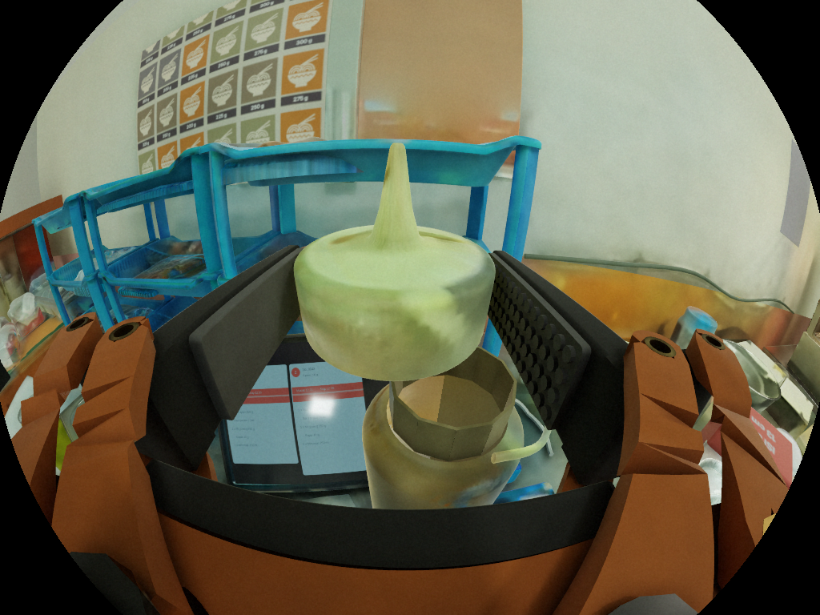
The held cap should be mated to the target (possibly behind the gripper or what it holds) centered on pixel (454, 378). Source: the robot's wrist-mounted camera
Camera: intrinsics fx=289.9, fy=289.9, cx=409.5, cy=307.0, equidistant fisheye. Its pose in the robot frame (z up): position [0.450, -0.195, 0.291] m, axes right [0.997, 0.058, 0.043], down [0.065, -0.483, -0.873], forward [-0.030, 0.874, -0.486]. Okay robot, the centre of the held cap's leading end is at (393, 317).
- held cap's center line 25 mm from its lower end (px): (394, 252)
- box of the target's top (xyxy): [389, 340, 516, 430]
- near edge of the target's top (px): (455, 429)
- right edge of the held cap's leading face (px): (482, 325)
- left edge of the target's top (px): (389, 371)
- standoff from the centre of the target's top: 33 mm
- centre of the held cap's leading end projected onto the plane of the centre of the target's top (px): (393, 383)
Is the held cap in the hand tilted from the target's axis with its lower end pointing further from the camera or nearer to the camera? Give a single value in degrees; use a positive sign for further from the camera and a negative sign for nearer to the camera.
3
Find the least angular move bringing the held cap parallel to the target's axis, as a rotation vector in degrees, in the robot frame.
[-3, 0, 0]
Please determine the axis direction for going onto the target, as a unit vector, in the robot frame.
[0.00, 0.00, -1.00]
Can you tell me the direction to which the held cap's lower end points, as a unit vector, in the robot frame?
[0.00, 0.06, -1.00]
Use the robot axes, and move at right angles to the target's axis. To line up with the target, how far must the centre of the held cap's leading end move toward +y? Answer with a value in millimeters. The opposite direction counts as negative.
6
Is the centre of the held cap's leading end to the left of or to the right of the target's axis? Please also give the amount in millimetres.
26 mm left
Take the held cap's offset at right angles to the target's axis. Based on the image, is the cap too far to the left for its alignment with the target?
Yes
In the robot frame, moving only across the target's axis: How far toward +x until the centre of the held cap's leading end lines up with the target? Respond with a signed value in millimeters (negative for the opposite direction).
27
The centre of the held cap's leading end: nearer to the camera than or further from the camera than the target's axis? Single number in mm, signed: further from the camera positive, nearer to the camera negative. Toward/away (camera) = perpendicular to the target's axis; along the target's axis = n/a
-7
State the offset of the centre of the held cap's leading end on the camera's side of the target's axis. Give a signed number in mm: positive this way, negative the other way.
7
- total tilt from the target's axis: 3 deg
